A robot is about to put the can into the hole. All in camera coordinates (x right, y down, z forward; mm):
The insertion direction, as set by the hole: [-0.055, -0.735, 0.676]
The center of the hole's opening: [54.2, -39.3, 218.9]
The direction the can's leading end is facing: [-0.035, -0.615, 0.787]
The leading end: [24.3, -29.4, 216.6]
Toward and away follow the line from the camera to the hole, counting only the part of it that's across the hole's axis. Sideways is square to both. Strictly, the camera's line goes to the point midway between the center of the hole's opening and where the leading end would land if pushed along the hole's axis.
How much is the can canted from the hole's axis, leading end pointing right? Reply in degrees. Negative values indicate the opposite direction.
-2.1
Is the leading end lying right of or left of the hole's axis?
left
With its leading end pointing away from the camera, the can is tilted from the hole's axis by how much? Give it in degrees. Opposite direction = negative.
9.2
